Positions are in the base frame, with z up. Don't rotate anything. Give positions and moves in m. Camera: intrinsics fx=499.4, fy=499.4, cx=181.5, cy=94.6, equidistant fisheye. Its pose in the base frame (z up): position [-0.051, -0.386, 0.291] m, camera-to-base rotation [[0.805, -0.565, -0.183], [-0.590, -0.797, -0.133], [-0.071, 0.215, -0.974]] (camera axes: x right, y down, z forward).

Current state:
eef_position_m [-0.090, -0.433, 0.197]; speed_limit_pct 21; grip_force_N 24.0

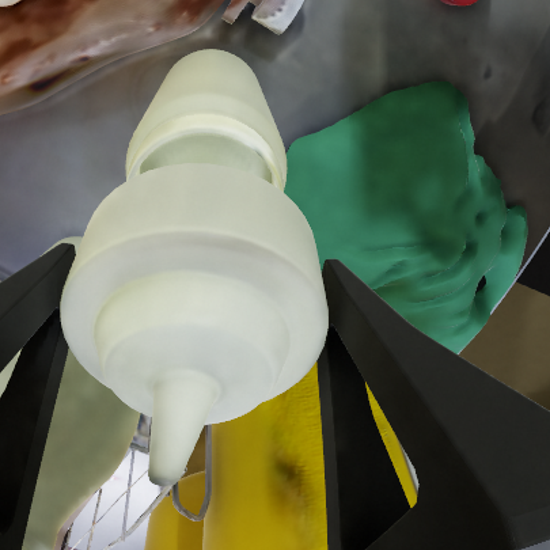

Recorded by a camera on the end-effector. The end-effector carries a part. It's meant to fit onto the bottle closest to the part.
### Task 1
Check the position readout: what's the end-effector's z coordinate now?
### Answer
0.197
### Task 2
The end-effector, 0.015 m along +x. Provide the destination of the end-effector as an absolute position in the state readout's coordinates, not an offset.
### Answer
[-0.075, -0.433, 0.197]
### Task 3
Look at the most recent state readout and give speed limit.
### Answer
21%
